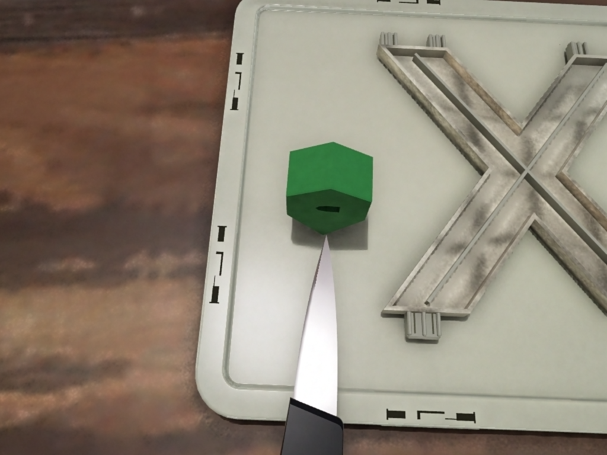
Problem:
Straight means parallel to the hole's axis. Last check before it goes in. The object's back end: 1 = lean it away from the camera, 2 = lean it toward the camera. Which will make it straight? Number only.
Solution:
1
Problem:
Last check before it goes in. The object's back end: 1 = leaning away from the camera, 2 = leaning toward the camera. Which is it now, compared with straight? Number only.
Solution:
2
